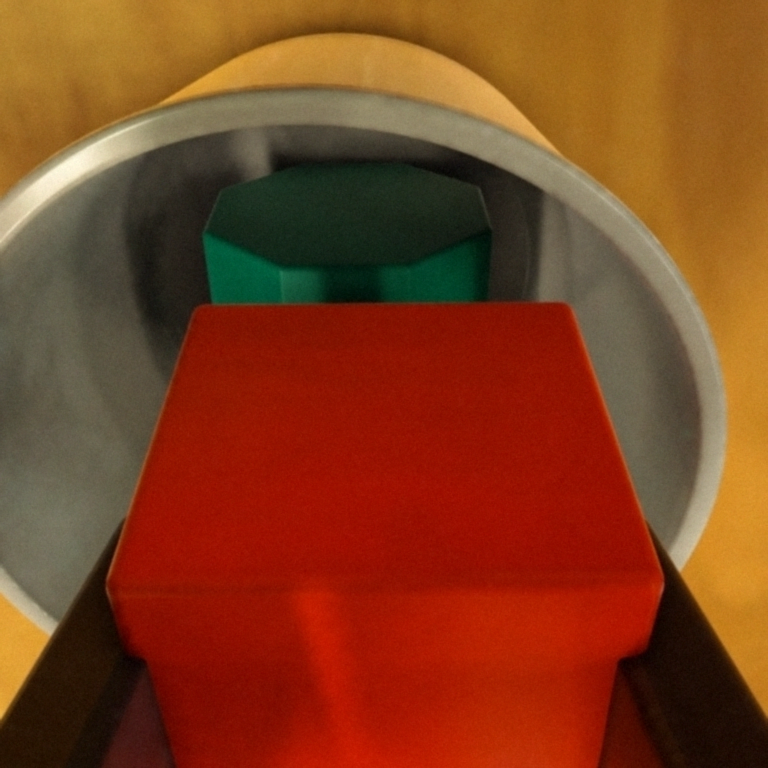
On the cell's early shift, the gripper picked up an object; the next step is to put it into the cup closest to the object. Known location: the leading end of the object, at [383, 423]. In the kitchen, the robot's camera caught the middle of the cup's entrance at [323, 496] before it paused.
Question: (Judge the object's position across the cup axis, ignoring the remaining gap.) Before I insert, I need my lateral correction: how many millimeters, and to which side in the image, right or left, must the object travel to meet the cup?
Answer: 5.7 mm, left

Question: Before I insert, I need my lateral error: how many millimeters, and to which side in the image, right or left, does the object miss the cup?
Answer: 5.7 mm, right

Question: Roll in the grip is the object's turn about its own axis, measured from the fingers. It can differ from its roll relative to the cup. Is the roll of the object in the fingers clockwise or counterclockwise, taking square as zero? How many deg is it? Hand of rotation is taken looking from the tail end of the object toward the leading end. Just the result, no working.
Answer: 0 degrees

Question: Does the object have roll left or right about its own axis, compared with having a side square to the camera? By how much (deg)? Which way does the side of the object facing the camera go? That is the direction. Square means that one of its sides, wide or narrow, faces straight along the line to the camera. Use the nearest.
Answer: 0 degrees

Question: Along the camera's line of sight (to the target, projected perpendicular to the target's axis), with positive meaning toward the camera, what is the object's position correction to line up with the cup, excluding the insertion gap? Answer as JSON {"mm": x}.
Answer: {"mm": -12.4}

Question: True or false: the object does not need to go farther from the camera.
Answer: False

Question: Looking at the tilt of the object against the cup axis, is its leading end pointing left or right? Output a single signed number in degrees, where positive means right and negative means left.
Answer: -1

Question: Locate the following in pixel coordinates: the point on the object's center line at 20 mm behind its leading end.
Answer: [384, 574]

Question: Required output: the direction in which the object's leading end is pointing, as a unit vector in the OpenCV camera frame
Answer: [0.00, -0.56, 0.83]

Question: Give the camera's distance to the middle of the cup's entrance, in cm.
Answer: 9.1 cm

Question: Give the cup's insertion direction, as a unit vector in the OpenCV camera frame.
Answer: [0.01, -0.55, 0.83]

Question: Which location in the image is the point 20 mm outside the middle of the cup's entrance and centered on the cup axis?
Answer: [307, 644]

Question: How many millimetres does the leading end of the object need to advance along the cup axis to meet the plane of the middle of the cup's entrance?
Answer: 2.6 mm

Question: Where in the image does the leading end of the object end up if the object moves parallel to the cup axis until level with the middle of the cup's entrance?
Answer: [383, 407]
